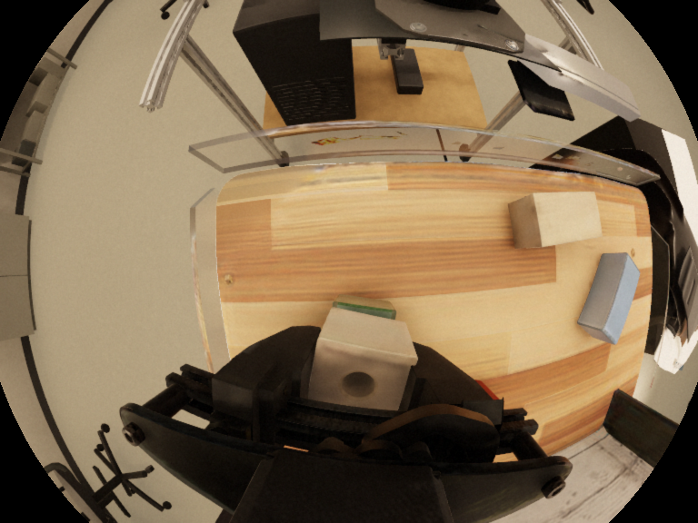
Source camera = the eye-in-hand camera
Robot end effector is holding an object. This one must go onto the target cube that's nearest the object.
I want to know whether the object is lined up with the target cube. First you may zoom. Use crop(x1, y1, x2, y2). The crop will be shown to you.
crop(280, 260, 430, 410)
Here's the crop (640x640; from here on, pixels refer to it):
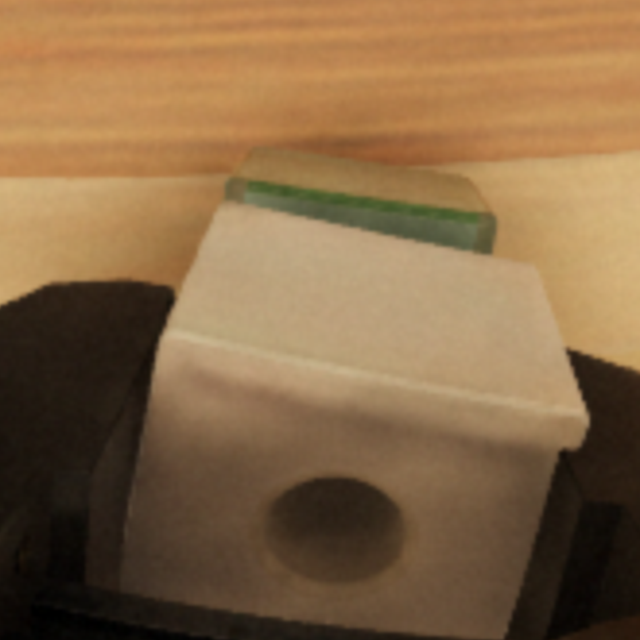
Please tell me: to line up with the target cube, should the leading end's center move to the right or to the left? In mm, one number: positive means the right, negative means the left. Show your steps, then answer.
Leading end at (346, 365), target cube at (342, 329)
Gap along the axis ≈ 11.5 mm
Pushed straight on, it lands at (347, 330)
Its miss has a component of 4.4 px to the right
Scale that way ≈ 9.43 px/mm
Offset = 4.4 / 9.43 = 0.5 mm
Answer: -0.5
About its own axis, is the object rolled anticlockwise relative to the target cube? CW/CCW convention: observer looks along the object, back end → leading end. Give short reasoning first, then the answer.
Across its leading end, its midline runs from (192, 331) to (498, 394)
Matched to the target cube, that would run from (190, 340) to (500, 385)
So it's rolled about 4° clockwise
Answer: No
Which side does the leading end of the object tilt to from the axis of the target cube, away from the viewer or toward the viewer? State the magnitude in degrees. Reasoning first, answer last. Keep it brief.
If it were straight, the object would be seen about 19° from end-on
It's seen about 28° from end-on
Its back end leans 28 - 19 = 9° away from the viewer, so its leading end points toward the viewer
Answer: Toward, 9°
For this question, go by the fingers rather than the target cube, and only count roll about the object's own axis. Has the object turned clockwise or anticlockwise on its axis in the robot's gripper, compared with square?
Clockwise
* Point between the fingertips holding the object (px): (337, 420)
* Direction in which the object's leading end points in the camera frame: [0.08, -0.16, 0.98]
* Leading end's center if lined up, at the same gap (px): (341, 364)
